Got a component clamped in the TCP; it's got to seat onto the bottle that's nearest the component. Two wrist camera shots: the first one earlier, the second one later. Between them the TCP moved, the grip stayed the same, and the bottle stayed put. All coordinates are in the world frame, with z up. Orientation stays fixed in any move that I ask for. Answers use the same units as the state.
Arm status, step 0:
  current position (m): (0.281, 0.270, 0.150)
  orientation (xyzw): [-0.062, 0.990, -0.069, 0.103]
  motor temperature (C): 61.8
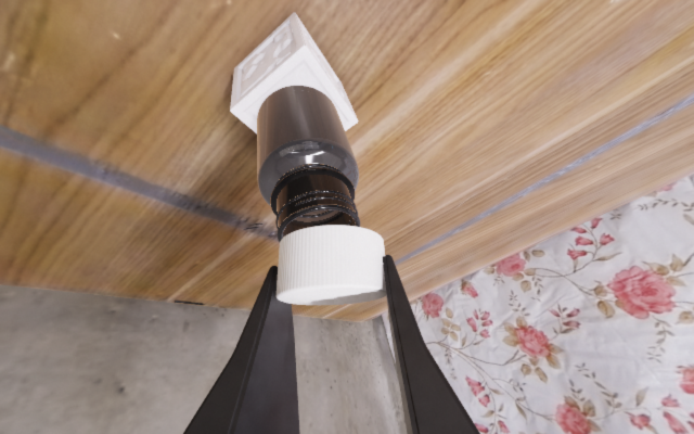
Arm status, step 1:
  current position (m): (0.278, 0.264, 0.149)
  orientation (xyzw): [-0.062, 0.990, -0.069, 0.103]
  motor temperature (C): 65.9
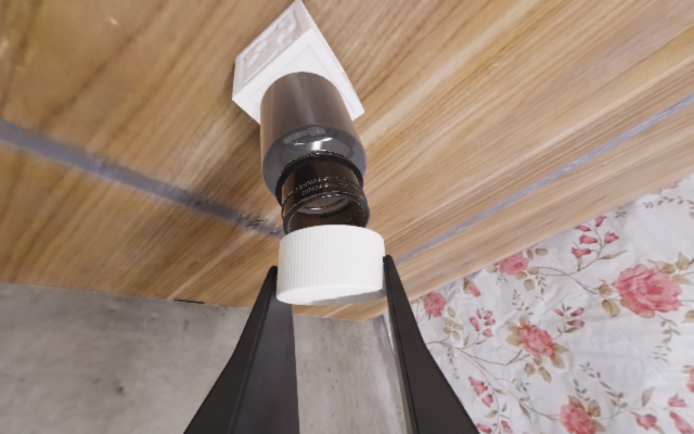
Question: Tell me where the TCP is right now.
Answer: (0.278, 0.264, 0.149)

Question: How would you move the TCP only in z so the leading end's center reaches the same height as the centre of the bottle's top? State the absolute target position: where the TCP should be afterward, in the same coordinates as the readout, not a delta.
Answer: (0.278, 0.264, 0.141)
